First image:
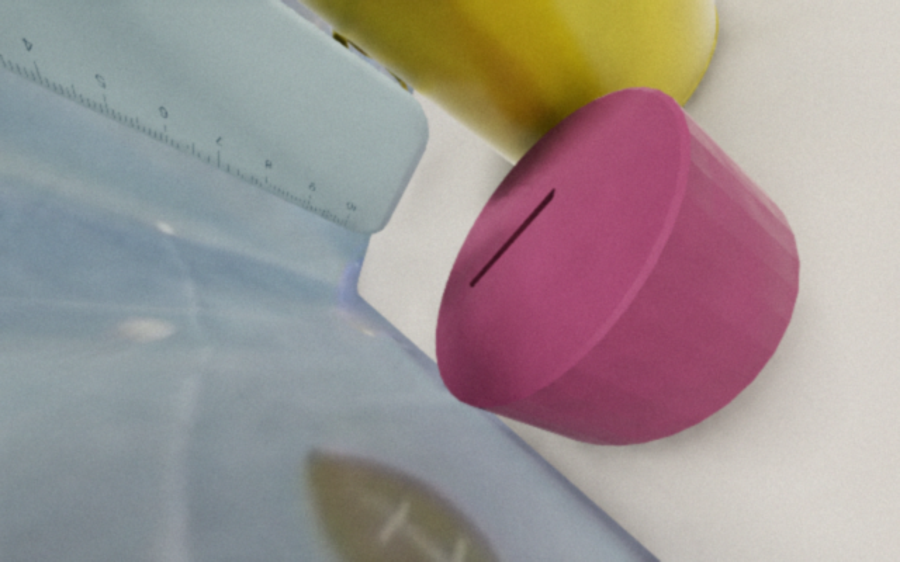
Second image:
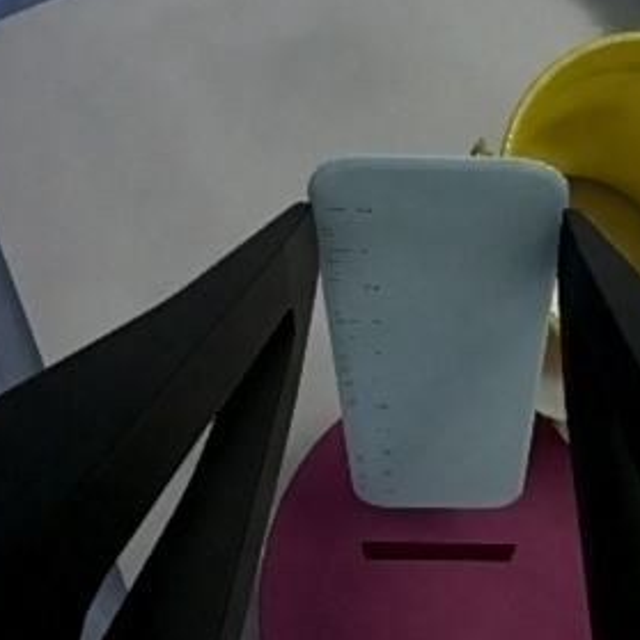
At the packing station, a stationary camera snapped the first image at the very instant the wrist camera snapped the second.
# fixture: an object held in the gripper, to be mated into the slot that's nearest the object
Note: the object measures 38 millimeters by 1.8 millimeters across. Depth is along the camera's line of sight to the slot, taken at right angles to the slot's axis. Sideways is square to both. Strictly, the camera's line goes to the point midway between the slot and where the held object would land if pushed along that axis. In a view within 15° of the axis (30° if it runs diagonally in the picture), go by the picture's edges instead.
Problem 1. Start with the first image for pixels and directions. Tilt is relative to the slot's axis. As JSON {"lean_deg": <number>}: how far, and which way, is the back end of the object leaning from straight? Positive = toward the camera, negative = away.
{"lean_deg": 3}
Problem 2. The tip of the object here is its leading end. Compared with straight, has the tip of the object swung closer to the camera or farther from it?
farther
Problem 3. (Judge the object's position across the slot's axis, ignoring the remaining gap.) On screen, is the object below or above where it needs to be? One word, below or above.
below
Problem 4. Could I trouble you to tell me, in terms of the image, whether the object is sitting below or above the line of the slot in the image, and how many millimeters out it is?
Below, 1 mm
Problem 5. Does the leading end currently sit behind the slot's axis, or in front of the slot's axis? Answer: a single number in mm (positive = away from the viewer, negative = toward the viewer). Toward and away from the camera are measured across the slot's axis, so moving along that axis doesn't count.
-3
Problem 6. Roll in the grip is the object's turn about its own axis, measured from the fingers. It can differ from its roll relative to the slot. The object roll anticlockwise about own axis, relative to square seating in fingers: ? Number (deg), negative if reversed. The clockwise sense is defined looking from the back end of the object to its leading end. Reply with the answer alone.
1
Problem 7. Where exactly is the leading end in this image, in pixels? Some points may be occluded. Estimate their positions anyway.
(404, 191)
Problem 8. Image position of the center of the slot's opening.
(506, 246)
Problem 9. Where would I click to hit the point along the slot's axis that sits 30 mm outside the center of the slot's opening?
(416, 194)
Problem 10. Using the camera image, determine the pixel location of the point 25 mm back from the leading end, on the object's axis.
(301, 133)
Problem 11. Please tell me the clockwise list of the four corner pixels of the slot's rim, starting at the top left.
(553, 188), (557, 194), (469, 290), (469, 283)
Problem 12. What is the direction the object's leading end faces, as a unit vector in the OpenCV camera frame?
[0.85, 0.39, 0.34]
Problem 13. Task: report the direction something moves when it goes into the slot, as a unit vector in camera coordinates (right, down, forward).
[0.86, 0.42, 0.29]
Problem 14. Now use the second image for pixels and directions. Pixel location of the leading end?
(437, 505)
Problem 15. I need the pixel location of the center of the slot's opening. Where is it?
(438, 551)
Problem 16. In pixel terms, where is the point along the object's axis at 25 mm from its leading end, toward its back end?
(438, 458)
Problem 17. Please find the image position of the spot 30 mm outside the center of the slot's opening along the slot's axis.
(436, 497)
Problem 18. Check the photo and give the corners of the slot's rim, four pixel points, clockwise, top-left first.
(361, 541), (514, 544), (515, 562), (359, 559)
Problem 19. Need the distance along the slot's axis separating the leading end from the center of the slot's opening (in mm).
33 mm
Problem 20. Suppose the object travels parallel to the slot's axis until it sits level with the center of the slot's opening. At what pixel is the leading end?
(439, 566)
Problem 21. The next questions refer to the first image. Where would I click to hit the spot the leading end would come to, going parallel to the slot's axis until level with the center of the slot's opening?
(508, 250)
